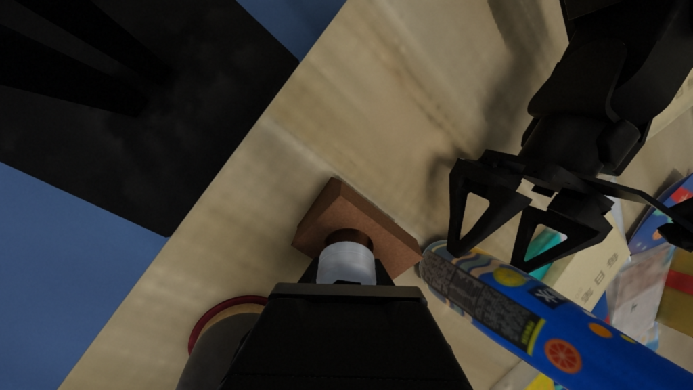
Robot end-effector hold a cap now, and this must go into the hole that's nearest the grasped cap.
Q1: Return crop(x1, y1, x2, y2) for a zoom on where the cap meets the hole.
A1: crop(280, 160, 400, 280)
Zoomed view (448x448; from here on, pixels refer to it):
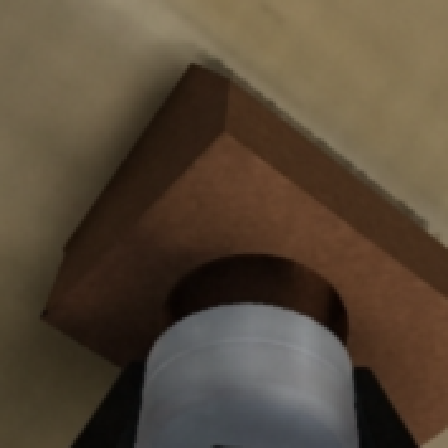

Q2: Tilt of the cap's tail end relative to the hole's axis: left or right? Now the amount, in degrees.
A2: Right, 1°

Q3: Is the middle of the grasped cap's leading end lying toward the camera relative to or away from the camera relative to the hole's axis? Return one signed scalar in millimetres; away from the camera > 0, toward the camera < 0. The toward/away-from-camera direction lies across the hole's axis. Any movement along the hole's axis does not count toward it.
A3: -8.1

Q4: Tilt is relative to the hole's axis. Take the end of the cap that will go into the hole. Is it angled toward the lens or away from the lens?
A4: Toward the lens

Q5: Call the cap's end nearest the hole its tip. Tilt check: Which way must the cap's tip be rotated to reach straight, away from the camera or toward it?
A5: The tip must be rotated 4° away from the camera.
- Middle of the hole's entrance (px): (254, 328)
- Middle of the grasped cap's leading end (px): (249, 376)
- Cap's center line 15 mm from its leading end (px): (247, 440)
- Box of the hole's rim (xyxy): [160, 253, 348, 396]
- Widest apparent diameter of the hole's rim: 188 px
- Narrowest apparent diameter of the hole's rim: 142 px
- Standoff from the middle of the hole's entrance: 22.7 mm
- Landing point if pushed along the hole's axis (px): (252, 301)
